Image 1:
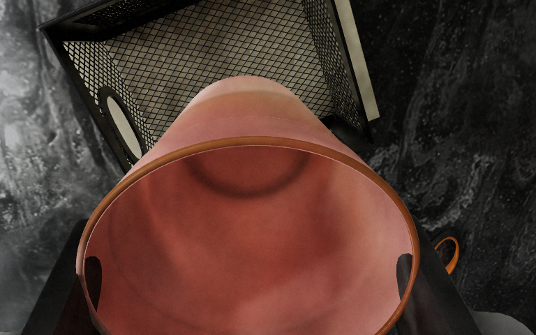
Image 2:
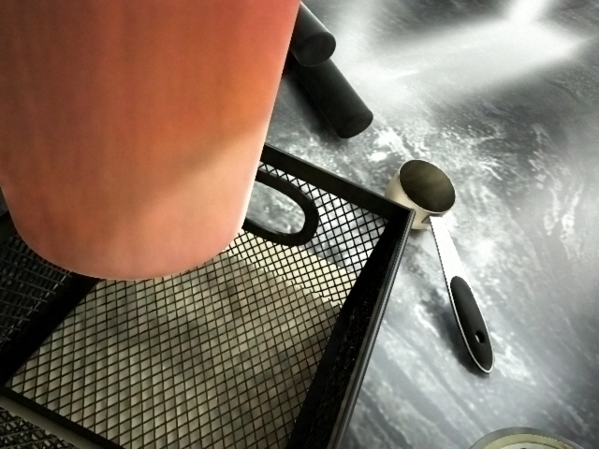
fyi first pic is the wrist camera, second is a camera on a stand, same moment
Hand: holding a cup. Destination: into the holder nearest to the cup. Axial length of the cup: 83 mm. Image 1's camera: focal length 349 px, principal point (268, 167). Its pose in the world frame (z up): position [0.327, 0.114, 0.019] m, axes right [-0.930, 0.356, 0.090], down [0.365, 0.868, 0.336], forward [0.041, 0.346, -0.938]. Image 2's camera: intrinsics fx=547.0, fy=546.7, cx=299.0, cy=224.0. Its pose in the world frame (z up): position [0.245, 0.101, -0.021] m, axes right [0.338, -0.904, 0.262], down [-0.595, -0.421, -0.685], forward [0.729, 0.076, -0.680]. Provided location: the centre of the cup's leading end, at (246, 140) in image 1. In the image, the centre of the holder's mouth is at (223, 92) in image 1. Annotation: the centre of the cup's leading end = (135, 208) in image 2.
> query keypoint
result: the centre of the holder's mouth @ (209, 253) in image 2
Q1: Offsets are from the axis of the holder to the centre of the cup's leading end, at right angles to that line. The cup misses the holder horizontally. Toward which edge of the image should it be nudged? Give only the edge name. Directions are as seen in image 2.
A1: right
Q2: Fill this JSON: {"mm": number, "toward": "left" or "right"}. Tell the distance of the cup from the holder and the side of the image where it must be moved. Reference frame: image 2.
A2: {"mm": 20.6, "toward": "right"}
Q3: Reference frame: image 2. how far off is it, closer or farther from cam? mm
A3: farther, 7.4 mm
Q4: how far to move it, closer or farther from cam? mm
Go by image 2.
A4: closer, 7.4 mm
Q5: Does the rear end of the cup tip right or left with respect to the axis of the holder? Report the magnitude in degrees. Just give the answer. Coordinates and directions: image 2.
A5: left, 5°
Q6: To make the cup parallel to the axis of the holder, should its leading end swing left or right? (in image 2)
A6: left
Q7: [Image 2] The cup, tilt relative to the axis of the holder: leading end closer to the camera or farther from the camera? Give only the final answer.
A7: closer
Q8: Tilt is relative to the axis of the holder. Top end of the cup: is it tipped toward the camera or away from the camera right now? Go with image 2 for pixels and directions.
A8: away
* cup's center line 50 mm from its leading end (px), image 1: (249, 207)
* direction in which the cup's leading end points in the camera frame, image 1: [-0.07, -0.48, 0.88]
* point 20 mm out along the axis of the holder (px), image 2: (222, 199)
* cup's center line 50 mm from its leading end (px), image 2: (130, 15)
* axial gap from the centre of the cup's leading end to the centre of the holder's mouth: 5.1 mm
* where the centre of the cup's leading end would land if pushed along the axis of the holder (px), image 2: (134, 221)
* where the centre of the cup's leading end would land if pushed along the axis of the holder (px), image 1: (246, 137)
